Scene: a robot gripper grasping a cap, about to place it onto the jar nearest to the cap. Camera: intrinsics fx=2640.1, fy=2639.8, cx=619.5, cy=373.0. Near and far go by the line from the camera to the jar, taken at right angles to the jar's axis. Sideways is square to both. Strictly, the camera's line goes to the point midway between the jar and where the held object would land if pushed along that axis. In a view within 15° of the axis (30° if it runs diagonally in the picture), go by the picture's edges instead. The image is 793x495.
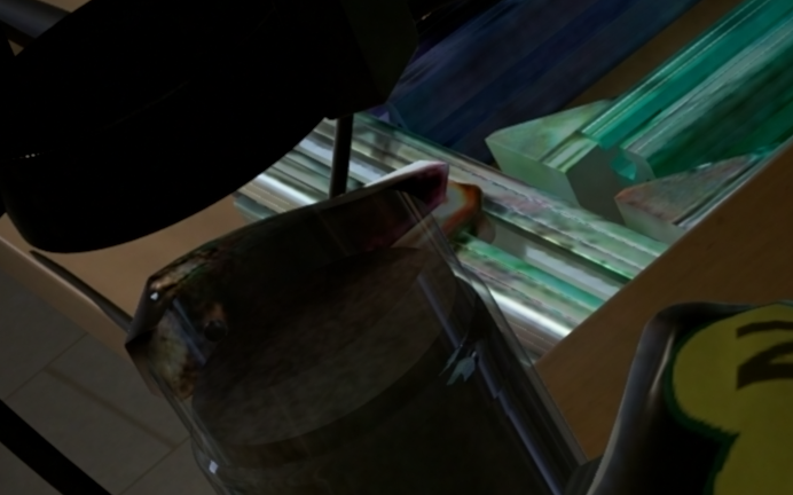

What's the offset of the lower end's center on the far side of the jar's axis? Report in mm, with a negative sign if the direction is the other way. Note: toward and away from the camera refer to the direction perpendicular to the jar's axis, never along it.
-2
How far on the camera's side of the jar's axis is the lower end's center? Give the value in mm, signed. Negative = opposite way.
2
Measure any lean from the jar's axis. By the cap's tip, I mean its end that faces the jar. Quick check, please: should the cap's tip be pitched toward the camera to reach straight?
No
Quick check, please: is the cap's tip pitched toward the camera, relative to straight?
Yes
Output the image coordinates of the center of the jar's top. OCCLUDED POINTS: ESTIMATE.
[322, 342]
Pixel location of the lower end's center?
[188, 135]
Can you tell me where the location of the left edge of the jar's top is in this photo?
[193, 422]
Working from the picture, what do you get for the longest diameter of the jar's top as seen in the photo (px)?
299
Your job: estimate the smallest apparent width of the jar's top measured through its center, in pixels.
142
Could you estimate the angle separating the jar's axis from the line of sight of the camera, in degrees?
62
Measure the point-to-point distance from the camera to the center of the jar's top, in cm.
32.6 cm
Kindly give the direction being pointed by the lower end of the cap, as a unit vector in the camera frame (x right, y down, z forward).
[0.42, 0.76, 0.50]
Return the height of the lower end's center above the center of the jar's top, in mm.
33
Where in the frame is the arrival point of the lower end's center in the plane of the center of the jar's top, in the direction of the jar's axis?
[324, 349]
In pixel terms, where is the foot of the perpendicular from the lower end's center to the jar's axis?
[187, 128]
